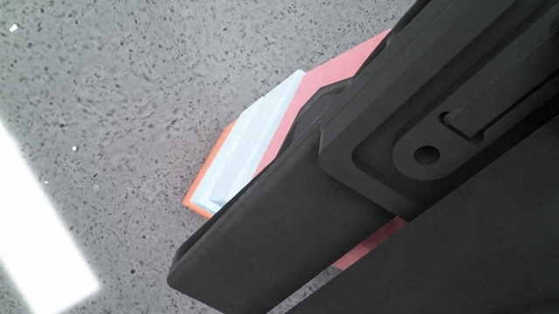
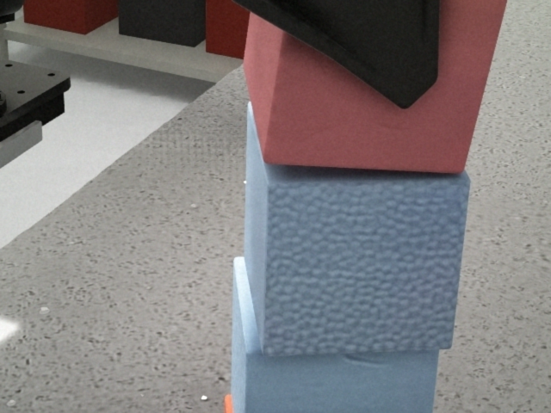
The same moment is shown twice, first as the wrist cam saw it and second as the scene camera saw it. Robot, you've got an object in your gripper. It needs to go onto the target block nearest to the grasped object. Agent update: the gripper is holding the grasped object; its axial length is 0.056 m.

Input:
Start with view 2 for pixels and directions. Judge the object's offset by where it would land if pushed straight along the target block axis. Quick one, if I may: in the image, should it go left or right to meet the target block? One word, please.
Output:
right

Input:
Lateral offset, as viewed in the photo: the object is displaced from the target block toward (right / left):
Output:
Left

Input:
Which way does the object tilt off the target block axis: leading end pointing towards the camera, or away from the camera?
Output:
Away

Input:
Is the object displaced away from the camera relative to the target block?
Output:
No

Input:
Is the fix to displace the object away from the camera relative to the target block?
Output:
Yes

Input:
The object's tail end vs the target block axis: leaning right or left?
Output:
Right

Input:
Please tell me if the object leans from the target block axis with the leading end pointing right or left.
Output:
Left

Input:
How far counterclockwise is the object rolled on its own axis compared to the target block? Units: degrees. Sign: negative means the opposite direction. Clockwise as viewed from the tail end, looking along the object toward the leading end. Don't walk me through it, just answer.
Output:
1

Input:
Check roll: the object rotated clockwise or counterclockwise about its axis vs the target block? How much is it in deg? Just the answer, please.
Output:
Counterclockwise, 1 deg
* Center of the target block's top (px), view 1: (329, 171)
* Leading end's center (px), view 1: (334, 177)
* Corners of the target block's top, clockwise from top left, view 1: (299, 66), (425, 145), (359, 276), (223, 201)
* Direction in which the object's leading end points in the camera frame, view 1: [-0.37, 0.08, 0.93]
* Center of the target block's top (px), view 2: (353, 136)
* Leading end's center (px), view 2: (347, 118)
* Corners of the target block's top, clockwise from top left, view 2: (246, 99), (427, 96), (472, 178), (267, 183)
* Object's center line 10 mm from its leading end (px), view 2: (353, 87)
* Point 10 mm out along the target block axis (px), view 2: (355, 104)
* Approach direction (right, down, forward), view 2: [-0.03, 0.89, 0.46]
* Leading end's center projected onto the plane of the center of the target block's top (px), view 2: (346, 138)
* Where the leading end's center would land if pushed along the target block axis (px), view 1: (329, 178)

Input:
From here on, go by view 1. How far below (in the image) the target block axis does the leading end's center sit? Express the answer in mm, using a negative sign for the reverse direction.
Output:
2
